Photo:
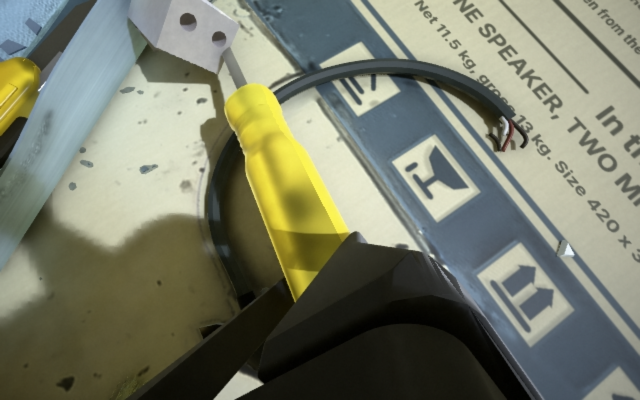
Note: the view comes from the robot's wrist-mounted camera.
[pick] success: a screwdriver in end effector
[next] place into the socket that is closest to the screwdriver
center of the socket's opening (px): [219, 39]
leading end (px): [225, 50]
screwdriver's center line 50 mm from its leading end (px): [252, 109]
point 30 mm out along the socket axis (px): [246, 62]
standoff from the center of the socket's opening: 3.1 mm
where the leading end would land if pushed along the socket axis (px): [223, 48]
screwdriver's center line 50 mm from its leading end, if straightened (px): [274, 92]

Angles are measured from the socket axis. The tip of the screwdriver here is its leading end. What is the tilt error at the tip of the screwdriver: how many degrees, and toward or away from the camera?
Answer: 3.3° away from the camera

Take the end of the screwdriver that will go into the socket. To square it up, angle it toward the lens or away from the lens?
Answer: Toward the lens

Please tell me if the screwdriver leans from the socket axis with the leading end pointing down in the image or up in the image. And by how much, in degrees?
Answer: up, 14.9 deg

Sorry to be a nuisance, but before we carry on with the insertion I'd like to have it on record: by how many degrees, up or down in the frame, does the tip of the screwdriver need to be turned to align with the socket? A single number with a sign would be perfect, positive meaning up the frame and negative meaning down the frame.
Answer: -14.9°

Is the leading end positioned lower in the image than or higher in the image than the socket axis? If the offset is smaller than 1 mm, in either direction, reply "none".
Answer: lower

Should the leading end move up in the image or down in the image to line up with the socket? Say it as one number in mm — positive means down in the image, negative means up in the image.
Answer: -2.2

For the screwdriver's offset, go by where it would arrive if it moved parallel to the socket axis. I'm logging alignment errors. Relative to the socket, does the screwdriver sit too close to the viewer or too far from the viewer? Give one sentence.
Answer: It sits too far from the viewer.
